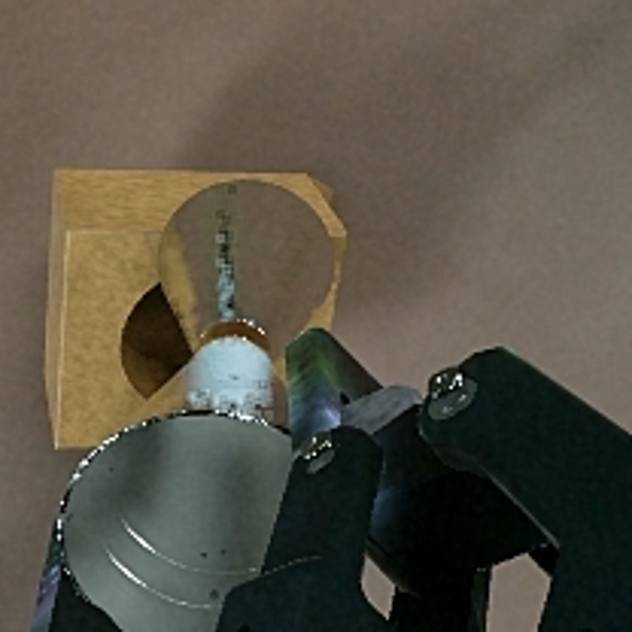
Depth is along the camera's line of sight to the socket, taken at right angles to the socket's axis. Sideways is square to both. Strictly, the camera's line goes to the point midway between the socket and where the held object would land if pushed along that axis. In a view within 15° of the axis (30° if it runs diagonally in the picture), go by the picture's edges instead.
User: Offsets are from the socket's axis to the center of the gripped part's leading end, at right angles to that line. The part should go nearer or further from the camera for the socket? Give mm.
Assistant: Further, 21 mm.
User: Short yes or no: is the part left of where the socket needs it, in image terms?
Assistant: No
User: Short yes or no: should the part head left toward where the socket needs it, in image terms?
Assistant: Yes
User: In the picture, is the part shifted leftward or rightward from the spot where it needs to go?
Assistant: It's shifted rightward.
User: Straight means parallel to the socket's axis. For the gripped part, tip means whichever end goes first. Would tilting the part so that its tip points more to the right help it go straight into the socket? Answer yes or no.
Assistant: no
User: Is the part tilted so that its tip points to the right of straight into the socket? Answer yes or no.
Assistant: yes
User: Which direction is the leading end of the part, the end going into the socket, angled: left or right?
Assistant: right
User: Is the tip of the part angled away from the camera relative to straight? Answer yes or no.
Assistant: yes
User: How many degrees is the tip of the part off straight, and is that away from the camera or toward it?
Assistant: 11°, away from the camera
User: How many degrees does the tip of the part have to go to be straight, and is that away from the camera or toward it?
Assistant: 11°, toward the camera
